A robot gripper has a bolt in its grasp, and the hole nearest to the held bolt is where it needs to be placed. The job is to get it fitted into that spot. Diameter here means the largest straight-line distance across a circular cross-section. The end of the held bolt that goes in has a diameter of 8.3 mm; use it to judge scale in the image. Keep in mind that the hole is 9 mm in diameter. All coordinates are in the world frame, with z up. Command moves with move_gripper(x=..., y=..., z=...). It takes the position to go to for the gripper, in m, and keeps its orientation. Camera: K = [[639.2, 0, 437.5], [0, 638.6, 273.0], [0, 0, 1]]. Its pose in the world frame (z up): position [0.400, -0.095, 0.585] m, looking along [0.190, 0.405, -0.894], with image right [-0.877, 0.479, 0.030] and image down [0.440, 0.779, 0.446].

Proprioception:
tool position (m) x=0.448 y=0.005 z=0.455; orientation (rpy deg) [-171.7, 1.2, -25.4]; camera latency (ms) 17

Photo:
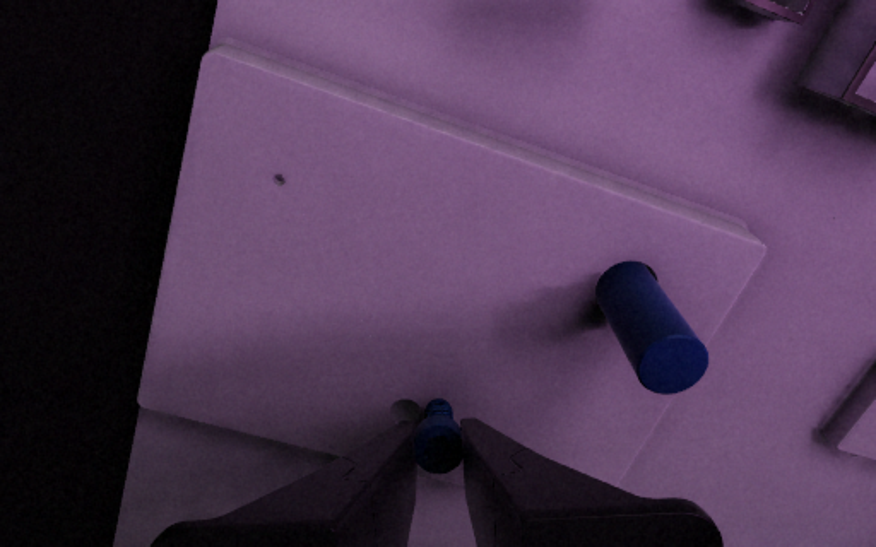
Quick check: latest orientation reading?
[-171.7, 1.2, -25.4]
